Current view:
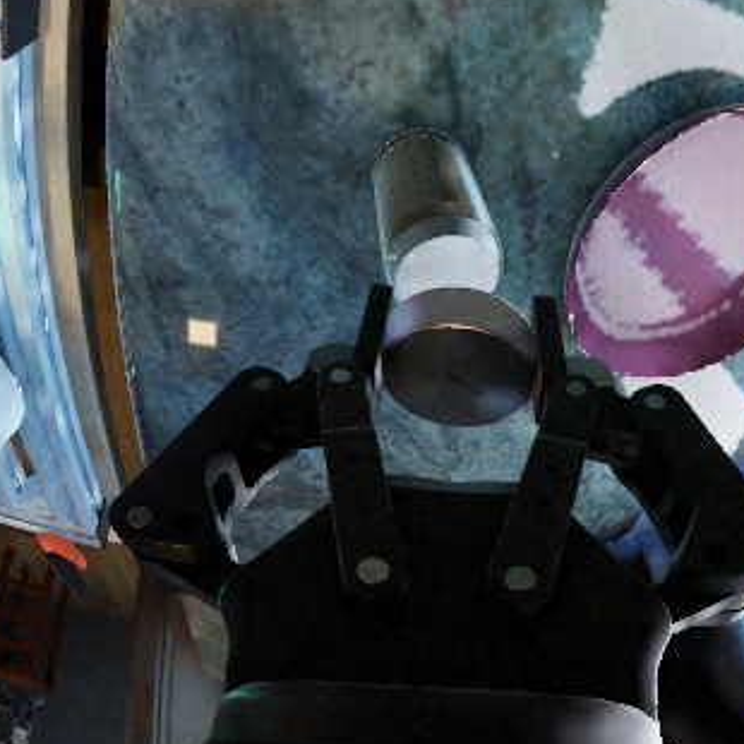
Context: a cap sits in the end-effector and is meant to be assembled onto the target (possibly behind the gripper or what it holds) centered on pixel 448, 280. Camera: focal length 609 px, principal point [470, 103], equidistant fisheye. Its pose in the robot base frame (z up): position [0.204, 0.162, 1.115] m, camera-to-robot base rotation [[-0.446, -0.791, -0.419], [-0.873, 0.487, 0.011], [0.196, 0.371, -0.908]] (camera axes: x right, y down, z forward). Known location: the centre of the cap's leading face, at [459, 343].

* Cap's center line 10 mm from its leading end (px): [456, 367]
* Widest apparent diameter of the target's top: 114 px
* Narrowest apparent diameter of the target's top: 87 px
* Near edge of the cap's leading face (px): [444, 285]
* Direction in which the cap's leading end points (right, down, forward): [0.07, -0.36, 0.93]
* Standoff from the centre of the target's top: 38 mm
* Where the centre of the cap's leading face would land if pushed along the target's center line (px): [439, 267]
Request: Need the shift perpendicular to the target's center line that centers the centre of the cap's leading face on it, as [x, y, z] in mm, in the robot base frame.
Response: [-6.7, 0.2, 0.0]
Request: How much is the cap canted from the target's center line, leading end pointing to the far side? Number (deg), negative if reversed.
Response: 4
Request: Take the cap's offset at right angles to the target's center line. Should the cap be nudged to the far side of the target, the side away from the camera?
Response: Yes
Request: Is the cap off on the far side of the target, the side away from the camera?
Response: No
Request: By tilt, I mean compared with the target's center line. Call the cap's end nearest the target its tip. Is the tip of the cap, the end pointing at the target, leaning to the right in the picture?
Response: Yes
